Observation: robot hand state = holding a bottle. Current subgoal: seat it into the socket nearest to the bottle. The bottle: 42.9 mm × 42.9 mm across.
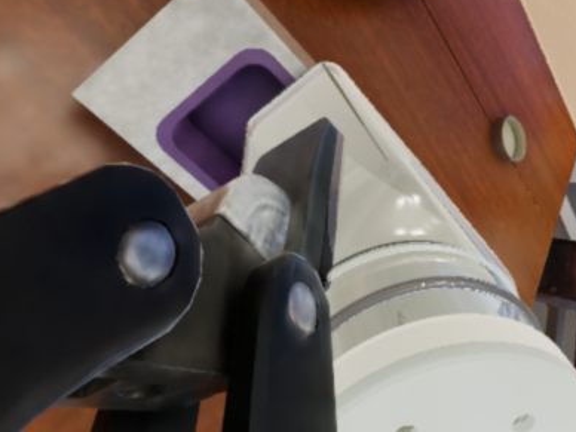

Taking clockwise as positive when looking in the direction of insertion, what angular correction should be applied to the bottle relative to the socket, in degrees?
-2°
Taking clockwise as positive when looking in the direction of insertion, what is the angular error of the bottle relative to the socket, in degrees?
2°
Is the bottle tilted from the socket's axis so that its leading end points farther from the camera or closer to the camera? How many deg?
2° farther
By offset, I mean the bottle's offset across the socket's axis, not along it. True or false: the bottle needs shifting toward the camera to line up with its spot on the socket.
False
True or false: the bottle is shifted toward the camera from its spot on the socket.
True
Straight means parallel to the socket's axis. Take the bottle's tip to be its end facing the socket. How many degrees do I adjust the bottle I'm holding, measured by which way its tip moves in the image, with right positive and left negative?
3°
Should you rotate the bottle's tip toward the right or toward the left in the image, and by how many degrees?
Toward the right, 3°
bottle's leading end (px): (318, 128)
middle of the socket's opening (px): (252, 138)
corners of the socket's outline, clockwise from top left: (162, 135), (255, 54), (338, 142), (249, 212)
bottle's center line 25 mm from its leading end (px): (329, 159)
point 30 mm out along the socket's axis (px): (243, 183)
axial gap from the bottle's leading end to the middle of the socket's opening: 3.1 mm
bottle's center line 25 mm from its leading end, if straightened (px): (325, 163)
